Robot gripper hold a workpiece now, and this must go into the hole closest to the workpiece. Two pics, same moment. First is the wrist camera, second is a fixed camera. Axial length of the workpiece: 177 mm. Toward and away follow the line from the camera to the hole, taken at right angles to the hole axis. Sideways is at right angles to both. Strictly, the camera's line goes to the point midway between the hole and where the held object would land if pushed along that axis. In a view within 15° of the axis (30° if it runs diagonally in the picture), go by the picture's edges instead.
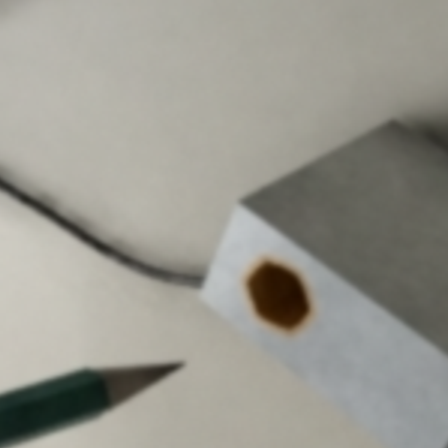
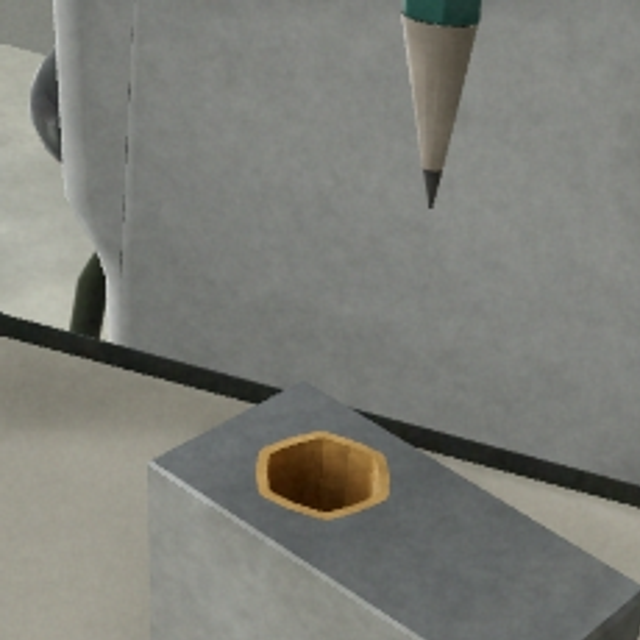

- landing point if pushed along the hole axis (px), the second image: (401, 468)
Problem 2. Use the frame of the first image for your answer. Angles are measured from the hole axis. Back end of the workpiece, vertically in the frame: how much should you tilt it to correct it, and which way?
10°, down
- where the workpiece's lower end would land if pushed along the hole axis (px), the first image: (315, 283)
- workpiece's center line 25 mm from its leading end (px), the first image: (56, 404)
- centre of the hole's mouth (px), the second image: (323, 474)
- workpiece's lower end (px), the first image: (186, 363)
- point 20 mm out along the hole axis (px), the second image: (335, 317)
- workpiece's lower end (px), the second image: (430, 208)
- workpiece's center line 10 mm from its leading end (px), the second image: (436, 105)
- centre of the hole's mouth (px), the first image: (277, 295)
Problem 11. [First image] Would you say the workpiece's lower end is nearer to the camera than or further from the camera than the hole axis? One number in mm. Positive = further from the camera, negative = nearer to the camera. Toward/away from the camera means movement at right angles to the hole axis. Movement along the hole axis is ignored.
-8.3
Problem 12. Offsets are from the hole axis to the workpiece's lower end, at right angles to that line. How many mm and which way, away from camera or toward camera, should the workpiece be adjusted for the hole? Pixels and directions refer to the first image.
8.3 mm away from the camera.
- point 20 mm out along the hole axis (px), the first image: (201, 342)
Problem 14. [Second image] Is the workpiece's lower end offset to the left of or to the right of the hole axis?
right
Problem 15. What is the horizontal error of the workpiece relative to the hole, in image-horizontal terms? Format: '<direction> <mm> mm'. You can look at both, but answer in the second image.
right 8.1 mm
